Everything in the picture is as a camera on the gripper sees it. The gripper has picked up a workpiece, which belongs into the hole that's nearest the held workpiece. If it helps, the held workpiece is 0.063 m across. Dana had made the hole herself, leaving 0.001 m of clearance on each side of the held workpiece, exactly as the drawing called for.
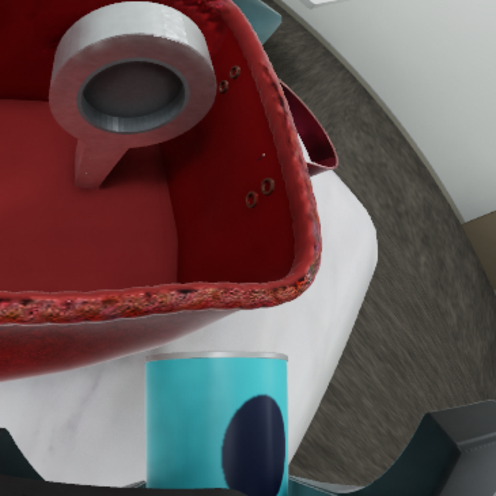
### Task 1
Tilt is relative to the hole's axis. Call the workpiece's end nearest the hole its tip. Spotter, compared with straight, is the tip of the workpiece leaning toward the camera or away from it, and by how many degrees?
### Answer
Away from the camera, 3.0°

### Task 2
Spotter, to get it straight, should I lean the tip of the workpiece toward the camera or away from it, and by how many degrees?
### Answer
Toward the camera, 3.0°

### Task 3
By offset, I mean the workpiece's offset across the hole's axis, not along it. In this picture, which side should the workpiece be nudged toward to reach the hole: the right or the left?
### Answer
It should be nudged toward the left.

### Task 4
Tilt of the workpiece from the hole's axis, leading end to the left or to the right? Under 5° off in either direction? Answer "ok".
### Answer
Right

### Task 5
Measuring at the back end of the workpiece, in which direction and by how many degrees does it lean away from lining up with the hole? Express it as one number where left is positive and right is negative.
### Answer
+8.1°

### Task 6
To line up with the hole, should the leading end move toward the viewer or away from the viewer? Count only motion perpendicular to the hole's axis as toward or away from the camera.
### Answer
Away

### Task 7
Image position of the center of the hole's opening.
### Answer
(133, 99)

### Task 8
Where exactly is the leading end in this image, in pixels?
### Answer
(216, 358)

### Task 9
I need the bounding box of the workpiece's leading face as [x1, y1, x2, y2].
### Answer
[144, 350, 288, 363]

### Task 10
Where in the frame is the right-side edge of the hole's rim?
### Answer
(185, 93)

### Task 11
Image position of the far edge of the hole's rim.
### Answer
(139, 131)

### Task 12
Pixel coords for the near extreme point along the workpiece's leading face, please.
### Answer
(223, 350)

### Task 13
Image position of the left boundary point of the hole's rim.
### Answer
(82, 109)

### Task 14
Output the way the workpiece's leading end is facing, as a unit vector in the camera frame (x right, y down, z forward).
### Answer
[-0.01, -0.98, 0.20]

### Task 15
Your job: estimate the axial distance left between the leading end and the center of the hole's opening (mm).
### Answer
161.4

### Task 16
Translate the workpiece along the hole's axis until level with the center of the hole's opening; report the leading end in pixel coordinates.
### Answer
(173, 84)

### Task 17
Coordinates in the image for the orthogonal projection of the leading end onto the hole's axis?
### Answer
(161, 367)

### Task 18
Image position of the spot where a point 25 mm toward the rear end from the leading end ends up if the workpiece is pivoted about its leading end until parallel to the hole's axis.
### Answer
(224, 414)
